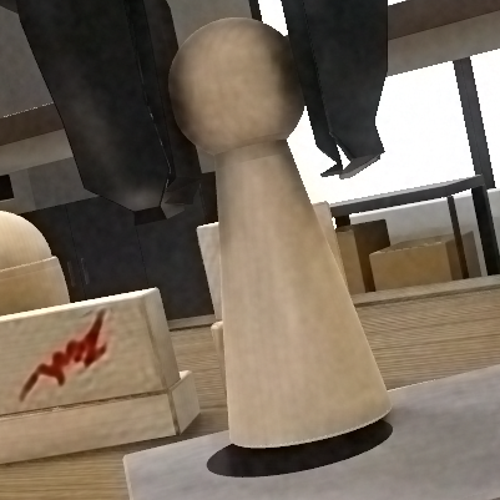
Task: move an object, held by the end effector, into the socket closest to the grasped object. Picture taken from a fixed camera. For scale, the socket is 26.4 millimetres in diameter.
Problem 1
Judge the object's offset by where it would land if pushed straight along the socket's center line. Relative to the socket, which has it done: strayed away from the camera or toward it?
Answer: away
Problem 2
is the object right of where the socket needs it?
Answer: yes
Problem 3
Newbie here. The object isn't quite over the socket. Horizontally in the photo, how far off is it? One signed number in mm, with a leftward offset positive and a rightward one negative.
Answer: -2.3 mm
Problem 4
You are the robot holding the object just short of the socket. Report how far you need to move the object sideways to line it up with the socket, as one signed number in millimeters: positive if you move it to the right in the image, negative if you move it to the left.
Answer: -2.3 mm
